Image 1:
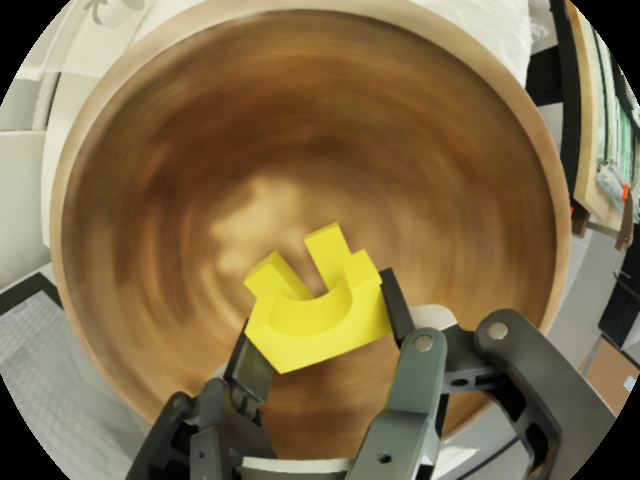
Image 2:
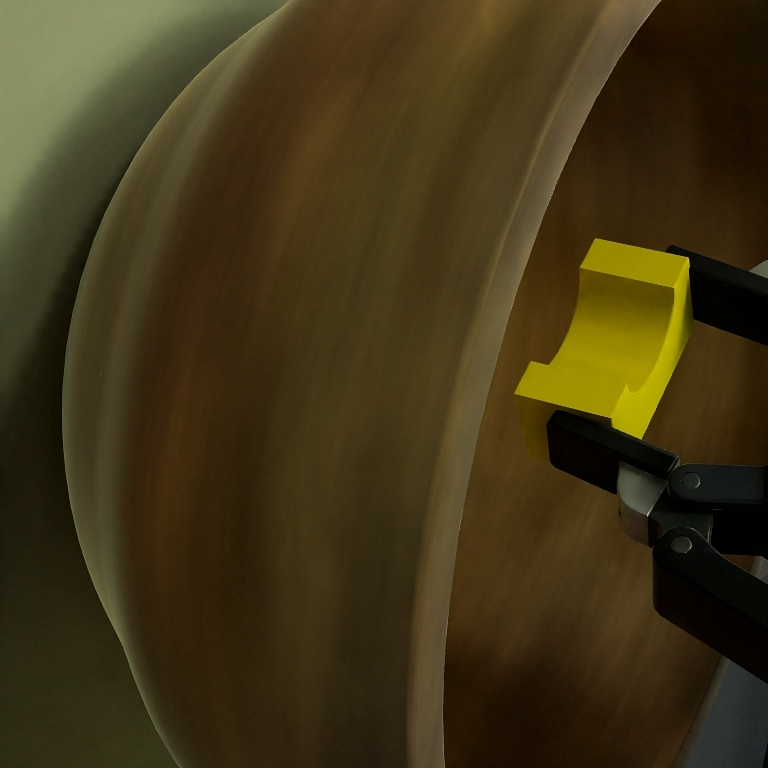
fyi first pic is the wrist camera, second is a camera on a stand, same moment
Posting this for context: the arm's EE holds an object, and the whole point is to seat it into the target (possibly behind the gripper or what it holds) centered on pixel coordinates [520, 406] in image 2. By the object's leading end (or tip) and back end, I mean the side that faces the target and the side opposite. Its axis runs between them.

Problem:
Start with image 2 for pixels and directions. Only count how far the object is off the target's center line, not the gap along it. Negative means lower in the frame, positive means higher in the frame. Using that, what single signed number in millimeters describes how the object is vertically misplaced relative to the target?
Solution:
+19.9 mm
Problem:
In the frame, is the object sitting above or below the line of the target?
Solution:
Above
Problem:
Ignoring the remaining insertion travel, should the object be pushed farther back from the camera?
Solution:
No.
